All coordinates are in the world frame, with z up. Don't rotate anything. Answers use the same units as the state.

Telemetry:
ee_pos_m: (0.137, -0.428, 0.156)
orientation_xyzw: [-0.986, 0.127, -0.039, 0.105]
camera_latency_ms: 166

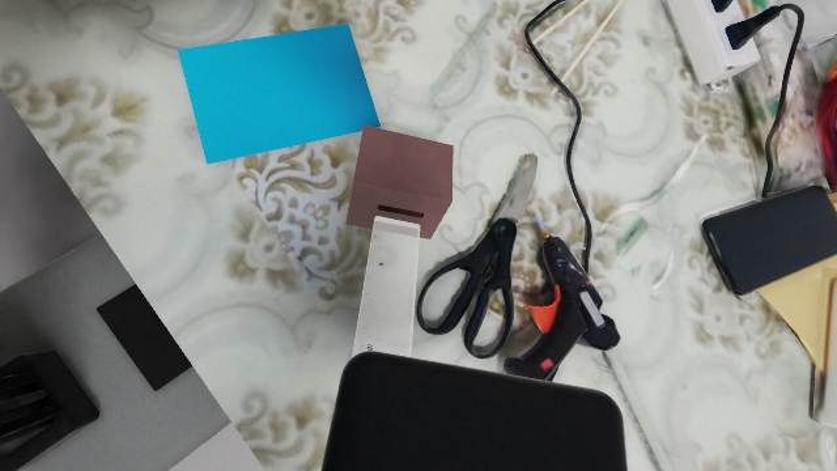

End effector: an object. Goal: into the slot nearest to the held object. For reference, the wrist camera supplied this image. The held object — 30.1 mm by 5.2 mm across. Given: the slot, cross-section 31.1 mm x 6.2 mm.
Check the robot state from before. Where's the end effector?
(0.137, -0.428, 0.156)
